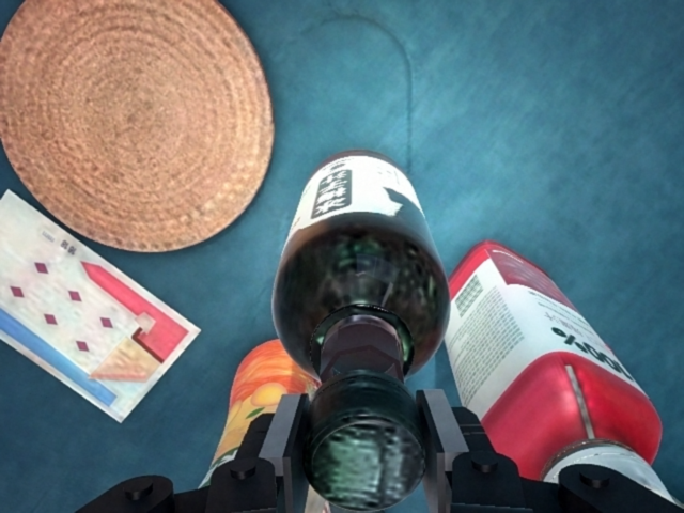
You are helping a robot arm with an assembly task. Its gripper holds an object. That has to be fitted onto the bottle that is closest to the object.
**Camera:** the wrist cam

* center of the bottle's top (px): (362, 382)
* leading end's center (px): (362, 417)
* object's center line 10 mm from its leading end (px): (363, 442)
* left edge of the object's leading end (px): (307, 418)
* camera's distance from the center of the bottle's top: 16.1 cm
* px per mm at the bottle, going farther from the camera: 3.1
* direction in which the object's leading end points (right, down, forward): [0.01, -0.35, 0.94]
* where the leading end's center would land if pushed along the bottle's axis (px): (362, 392)
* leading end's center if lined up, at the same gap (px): (363, 406)
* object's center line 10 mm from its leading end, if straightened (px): (363, 442)
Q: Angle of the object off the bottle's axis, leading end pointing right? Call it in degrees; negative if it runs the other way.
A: 0
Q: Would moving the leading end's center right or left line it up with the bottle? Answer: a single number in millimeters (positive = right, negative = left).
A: 0
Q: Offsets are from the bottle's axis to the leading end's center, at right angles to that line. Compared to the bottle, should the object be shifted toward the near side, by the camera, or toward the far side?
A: Toward the near side, 3 mm.
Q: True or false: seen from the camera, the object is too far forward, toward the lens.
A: False
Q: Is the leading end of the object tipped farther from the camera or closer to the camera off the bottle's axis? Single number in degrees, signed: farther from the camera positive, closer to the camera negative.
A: 0
